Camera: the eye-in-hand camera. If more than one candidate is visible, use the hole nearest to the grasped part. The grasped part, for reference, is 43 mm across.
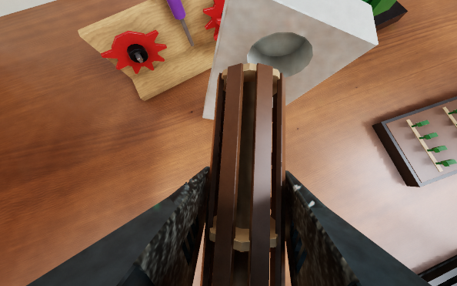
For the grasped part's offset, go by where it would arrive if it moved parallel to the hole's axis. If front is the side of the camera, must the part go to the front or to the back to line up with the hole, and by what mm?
To the back, 5.0 mm.
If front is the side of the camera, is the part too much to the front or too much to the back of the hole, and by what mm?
Too much to the front, 5.0 mm.
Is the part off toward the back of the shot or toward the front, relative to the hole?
Toward the front
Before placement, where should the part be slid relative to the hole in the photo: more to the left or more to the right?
It should be slid more to the right.
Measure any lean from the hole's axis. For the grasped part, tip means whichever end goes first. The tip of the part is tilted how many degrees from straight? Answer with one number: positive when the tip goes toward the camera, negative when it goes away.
+5.1°
